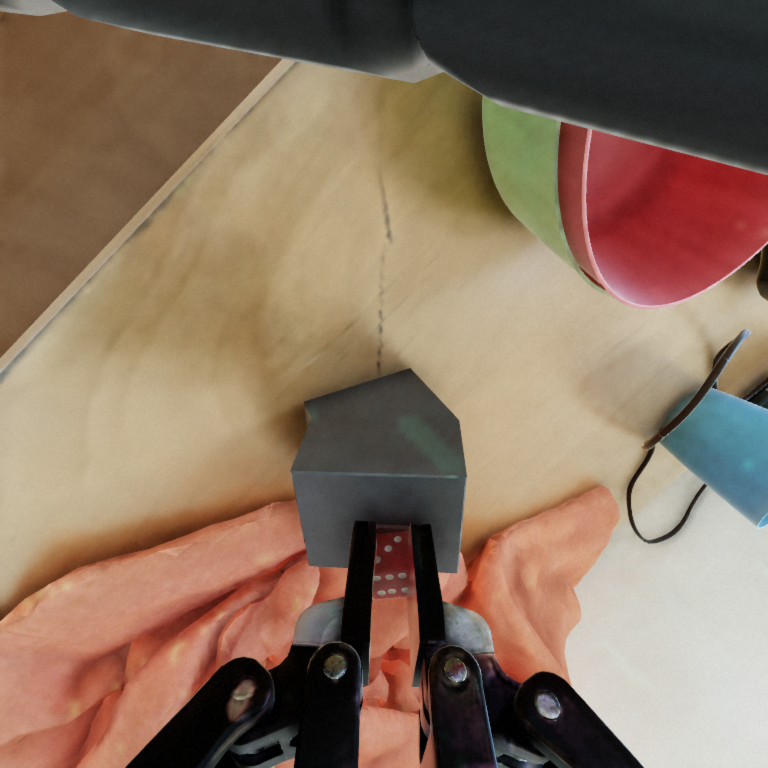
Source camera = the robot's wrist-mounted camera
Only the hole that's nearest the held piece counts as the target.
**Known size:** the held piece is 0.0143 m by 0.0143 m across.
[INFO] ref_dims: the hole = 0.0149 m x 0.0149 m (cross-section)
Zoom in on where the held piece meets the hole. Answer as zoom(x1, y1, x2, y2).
zoom(320, 490, 440, 610)
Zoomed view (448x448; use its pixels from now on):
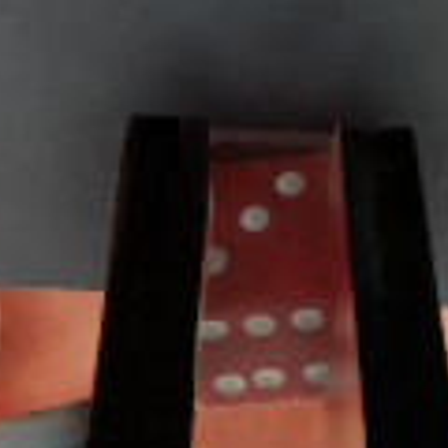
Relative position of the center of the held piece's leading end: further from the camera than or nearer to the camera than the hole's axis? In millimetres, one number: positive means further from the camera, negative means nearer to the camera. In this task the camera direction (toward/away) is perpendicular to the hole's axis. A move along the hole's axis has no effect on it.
0.3
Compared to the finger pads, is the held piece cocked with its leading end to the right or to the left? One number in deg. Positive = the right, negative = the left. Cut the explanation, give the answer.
0
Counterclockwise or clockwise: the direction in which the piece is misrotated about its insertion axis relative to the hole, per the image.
counterclockwise
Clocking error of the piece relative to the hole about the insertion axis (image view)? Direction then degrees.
CCW 7 deg
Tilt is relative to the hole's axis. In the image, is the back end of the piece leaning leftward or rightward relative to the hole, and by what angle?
Rightward, 5°
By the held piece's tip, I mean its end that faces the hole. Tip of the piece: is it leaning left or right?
Left.
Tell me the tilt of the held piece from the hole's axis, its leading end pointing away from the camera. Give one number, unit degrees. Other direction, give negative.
1
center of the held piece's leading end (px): [263, 211]
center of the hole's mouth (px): [235, 198]
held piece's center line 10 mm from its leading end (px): [265, 309]
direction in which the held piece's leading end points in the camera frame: [0.00, -0.49, 0.87]
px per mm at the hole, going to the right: 10.9
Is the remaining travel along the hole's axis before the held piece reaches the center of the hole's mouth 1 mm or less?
yes
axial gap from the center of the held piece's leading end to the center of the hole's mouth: 0.9 mm
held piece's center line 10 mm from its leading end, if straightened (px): [256, 310]
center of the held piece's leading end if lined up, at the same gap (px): [234, 206]
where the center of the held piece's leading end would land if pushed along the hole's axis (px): [264, 203]
